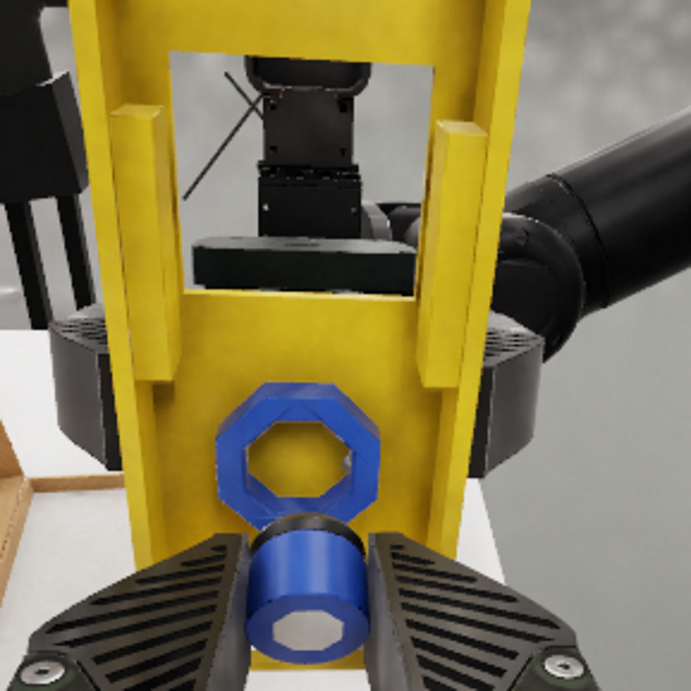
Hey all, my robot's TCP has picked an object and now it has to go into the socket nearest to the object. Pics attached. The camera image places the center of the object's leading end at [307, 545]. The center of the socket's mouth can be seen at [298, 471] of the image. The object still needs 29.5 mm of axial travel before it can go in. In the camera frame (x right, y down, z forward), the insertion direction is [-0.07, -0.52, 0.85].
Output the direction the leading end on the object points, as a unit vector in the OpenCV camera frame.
[-0.06, -0.72, 0.69]
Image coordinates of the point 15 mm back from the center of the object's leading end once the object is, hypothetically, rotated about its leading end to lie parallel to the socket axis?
[307, 595]
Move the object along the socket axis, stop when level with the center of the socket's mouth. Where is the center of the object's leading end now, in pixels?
[307, 468]
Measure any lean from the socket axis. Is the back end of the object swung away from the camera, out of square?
Yes
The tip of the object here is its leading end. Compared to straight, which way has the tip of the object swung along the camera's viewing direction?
Toward the camera
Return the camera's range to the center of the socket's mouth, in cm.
18.3 cm
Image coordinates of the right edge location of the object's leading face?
[361, 545]
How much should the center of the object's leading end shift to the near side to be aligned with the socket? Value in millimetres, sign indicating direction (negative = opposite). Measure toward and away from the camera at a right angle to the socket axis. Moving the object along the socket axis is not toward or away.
-0.7
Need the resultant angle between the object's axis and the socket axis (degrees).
15 degrees
